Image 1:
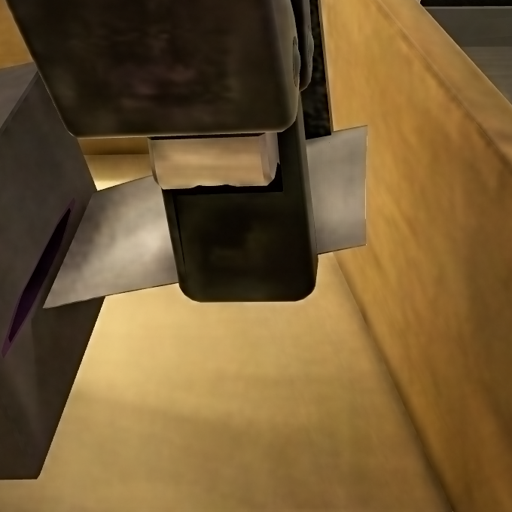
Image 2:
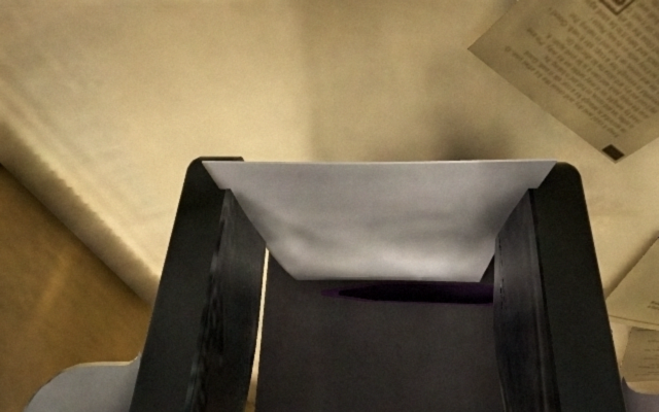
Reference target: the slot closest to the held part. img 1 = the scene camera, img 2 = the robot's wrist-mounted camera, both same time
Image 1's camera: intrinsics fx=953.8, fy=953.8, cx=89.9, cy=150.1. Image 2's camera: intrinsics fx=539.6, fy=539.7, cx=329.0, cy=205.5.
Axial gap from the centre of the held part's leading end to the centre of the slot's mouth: 1.7 mm
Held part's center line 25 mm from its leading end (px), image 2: (380, 247)

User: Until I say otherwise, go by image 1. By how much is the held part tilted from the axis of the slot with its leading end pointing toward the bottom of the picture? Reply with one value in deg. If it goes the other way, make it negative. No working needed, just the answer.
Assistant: 6
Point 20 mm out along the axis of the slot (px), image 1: (141, 257)
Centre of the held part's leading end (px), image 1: (68, 246)
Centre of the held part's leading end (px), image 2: (385, 280)

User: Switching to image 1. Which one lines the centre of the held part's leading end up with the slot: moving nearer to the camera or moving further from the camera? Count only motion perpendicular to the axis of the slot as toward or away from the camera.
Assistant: Nearer

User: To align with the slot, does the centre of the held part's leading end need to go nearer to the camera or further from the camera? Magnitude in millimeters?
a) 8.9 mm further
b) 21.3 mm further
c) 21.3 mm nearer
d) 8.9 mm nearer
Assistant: d
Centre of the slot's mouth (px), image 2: (431, 293)

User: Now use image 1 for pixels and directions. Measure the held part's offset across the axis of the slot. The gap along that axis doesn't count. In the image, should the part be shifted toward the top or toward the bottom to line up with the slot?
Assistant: Toward the bottom

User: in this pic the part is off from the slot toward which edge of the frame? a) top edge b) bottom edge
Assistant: a
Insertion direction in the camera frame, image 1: [-0.91, 0.15, 0.38]
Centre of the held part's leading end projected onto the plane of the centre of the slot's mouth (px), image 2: (385, 282)

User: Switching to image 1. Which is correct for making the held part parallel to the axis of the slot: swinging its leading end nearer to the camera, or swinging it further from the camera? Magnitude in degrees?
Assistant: 1 deg nearer
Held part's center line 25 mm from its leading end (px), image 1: (186, 218)
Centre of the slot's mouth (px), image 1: (42, 269)
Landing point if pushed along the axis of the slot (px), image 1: (60, 247)
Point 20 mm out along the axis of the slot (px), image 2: (441, 260)
